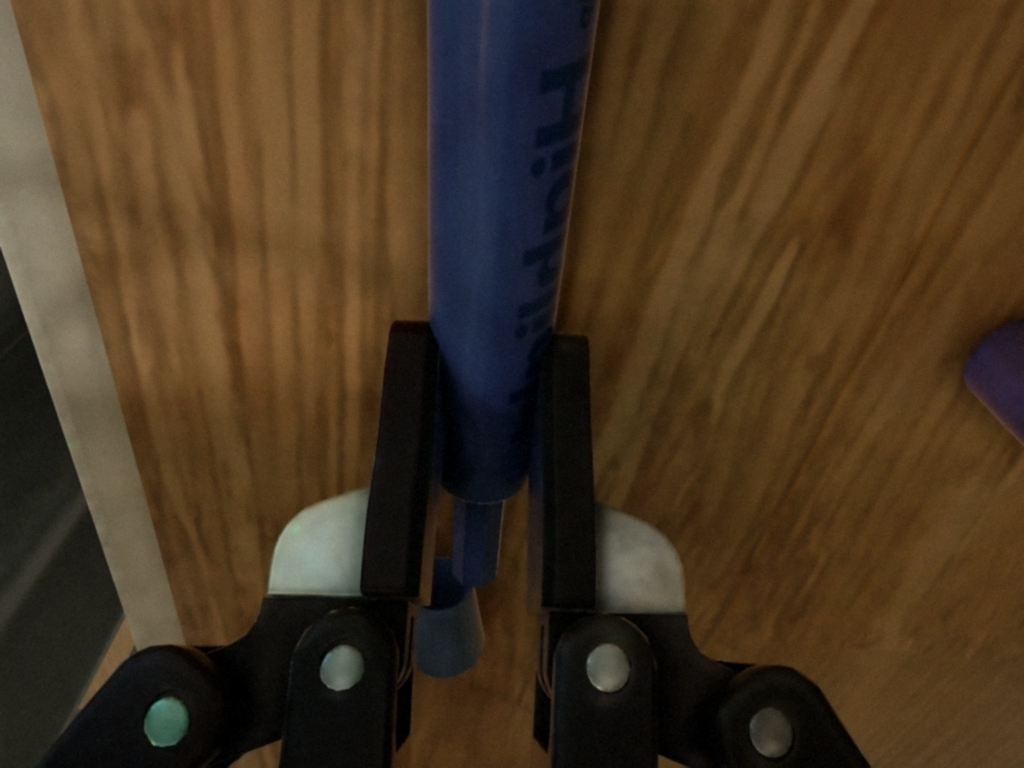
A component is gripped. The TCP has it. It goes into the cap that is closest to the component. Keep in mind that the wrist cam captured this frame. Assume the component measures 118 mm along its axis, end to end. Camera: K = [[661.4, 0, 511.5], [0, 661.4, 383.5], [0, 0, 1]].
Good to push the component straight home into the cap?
No. Tilt the component's tail end 4.5° left, pivoting on its leading end. Shift the component 8 mm left and 11 mm to the far side. Then guide it straight in.
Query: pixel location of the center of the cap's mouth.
(439, 583)
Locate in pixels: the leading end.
(475, 568)
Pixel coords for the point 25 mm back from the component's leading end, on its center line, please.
(481, 475)
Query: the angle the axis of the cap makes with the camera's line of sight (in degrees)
36.9
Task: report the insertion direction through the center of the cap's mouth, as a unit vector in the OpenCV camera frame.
[0.00, 0.80, 0.60]
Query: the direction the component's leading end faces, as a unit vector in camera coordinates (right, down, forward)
[-0.08, 0.80, 0.60]
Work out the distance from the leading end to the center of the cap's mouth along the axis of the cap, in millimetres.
17
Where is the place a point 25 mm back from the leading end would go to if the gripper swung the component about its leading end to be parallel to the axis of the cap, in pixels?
(469, 475)
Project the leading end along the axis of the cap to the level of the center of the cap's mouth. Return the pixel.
(478, 621)
